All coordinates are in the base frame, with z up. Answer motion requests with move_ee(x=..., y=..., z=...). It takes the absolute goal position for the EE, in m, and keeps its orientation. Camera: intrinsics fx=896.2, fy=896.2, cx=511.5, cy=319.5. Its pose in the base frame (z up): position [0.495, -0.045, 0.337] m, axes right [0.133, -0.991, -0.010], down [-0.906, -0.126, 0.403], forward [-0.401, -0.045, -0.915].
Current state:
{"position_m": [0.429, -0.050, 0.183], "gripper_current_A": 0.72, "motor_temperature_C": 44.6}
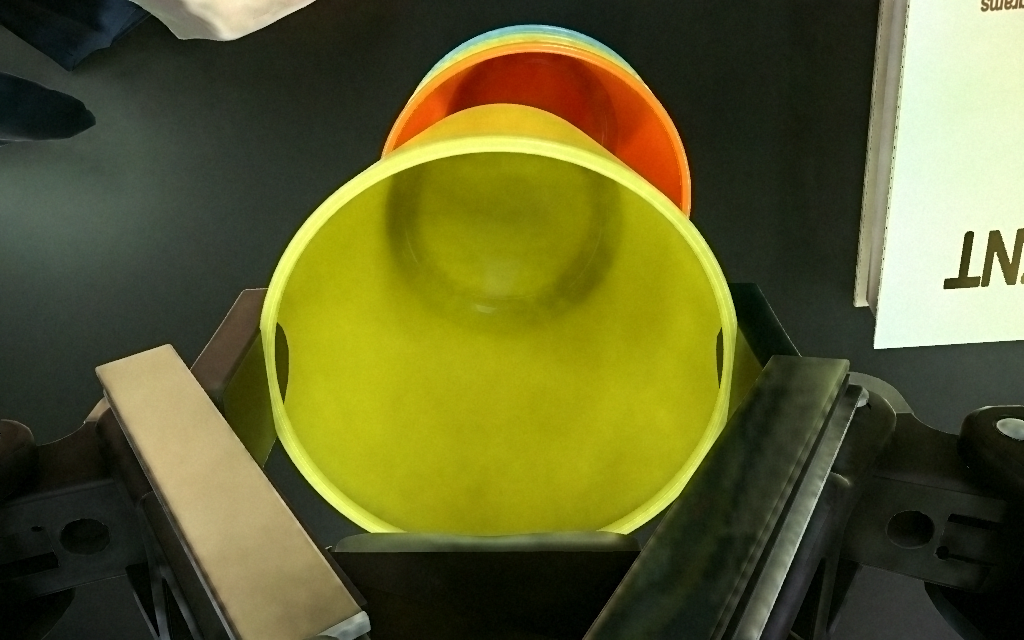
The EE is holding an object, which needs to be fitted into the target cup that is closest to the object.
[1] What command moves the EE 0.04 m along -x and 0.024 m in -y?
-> move_ee(x=0.389, y=-0.074, z=0.183)

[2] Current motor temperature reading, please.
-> 44.6 C
